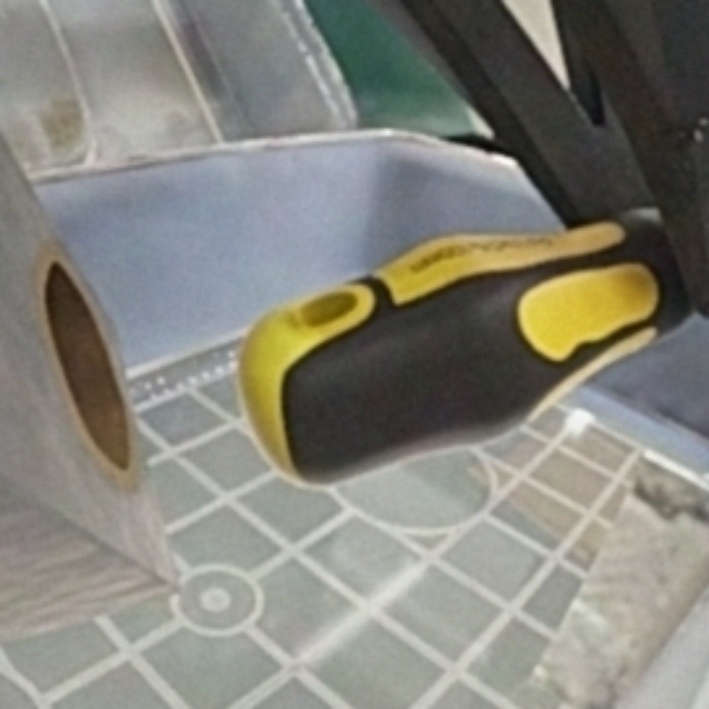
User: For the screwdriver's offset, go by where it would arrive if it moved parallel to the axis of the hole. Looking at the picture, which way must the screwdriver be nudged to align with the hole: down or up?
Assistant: Up

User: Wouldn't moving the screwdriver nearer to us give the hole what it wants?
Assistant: Yes

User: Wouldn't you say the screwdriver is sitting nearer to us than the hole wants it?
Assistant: No

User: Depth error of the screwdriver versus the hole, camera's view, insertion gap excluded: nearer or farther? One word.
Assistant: farther
